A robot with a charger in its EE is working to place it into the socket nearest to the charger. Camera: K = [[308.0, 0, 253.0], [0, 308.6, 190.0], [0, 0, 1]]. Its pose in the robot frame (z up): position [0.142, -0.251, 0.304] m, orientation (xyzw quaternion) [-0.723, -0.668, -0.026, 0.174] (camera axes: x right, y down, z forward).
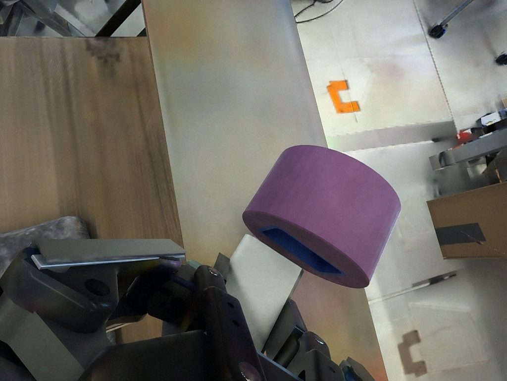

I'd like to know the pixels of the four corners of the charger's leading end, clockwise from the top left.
(246, 231), (306, 269), (294, 274), (241, 240)
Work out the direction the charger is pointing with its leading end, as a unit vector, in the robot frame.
[-0.78, 0.63, -0.05]
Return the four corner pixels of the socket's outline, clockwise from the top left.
(260, 231), (278, 227), (345, 274), (318, 271)
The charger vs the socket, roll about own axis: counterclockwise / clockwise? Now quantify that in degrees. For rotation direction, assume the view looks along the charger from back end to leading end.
12° counterclockwise
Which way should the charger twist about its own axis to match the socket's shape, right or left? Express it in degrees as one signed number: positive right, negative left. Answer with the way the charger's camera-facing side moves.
12
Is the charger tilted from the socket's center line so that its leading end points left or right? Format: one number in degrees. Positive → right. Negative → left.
-1
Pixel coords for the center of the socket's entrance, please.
(300, 251)
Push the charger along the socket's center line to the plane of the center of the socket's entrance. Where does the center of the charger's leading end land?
(277, 244)
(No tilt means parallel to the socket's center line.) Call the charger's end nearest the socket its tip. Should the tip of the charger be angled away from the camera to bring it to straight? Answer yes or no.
no
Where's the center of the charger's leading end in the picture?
(271, 254)
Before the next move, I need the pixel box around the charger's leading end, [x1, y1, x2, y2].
[241, 231, 306, 274]
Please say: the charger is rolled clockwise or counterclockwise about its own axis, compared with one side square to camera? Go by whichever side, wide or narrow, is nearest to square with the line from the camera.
Clockwise
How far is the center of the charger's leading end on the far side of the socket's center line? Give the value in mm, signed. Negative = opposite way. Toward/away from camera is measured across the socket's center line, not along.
12.8
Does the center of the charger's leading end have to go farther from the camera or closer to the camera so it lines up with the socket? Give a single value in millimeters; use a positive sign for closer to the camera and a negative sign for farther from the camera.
12.8
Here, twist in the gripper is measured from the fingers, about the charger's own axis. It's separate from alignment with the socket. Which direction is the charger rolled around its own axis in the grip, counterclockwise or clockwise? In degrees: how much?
8° counterclockwise
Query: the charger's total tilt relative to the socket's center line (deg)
3
